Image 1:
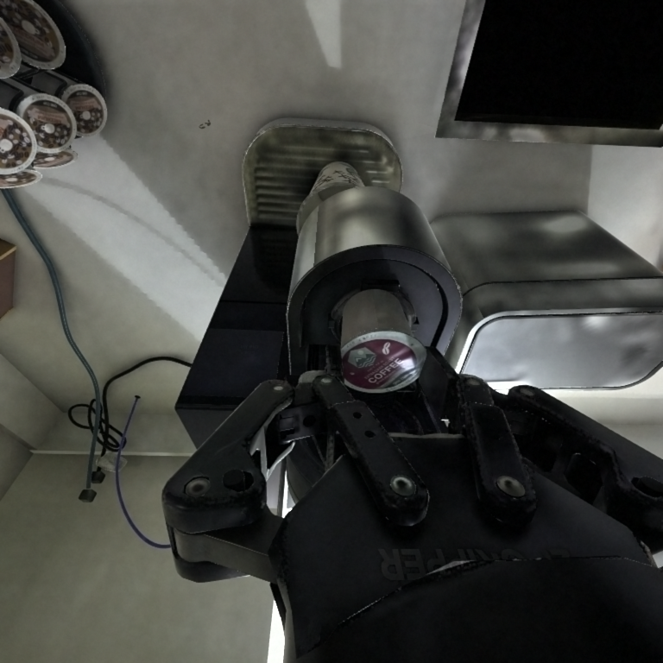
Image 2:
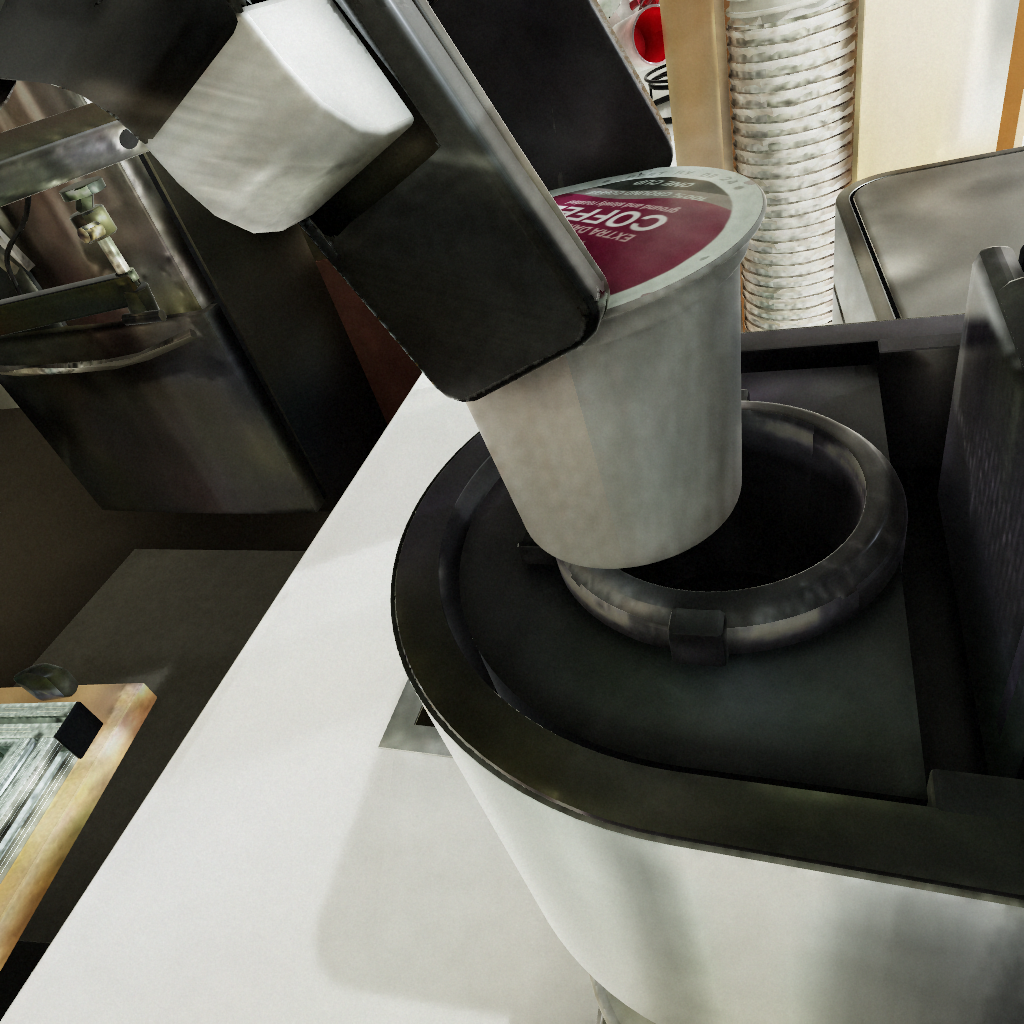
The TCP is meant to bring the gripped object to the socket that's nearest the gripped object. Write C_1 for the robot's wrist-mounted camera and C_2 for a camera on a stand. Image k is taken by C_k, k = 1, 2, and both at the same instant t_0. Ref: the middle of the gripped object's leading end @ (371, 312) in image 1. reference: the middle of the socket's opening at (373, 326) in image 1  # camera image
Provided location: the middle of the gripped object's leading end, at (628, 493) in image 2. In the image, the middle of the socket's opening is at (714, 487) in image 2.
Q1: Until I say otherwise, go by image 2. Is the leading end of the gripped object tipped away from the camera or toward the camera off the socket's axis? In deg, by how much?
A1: toward, 1°

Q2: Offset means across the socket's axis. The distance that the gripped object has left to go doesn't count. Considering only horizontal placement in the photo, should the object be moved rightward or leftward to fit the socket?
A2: It should be moved rightward.

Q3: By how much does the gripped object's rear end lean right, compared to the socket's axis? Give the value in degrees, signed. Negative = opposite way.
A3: -2
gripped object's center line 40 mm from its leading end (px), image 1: (379, 358)
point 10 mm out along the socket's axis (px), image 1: (374, 337)
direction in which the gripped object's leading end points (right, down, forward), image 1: [-0.01, -0.68, 0.74]
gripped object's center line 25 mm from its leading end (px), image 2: (598, 366)
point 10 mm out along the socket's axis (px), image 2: (709, 440)
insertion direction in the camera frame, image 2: [0.25, 0.74, 0.62]
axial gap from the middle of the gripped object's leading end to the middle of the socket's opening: 2 mm
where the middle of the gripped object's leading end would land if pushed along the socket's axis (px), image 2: (630, 500)
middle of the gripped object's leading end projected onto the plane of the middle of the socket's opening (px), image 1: (371, 310)
